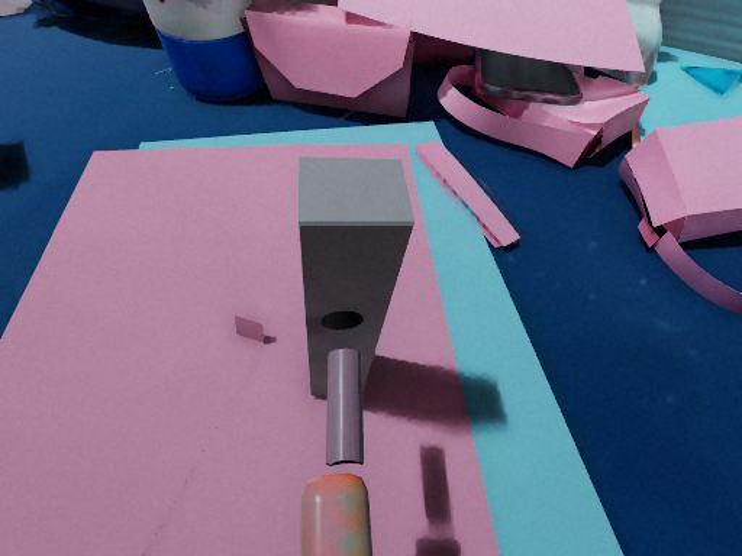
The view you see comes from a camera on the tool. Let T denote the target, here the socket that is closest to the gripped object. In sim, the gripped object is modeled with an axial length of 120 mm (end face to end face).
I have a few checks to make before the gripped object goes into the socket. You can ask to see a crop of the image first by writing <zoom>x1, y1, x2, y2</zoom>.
<zoom>220, 250, 460, 490</zoom>
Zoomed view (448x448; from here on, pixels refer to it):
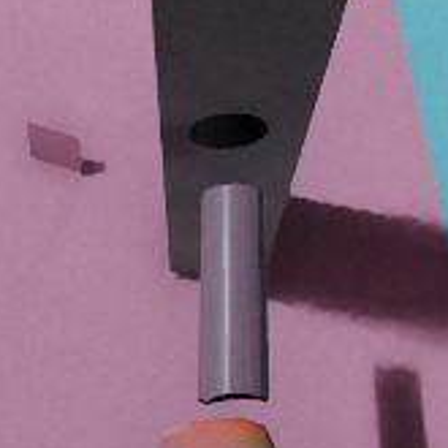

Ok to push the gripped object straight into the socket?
Not yet. Shift the gripped object 0.3 cm away from the camera. Then guide it straight in.

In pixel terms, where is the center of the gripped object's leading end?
x=233, y=194

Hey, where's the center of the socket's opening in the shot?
x=228, y=131

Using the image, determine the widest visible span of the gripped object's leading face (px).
63 px

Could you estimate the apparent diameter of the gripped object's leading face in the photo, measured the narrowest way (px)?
22 px

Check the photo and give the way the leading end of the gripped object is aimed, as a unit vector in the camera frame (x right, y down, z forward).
[-0.07, -0.85, 0.53]

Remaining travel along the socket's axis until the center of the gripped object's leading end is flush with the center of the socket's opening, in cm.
1.1 cm

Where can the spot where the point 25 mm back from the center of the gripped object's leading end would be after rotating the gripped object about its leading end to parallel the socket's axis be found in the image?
x=246, y=389

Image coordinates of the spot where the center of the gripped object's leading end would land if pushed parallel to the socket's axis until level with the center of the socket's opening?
x=228, y=123
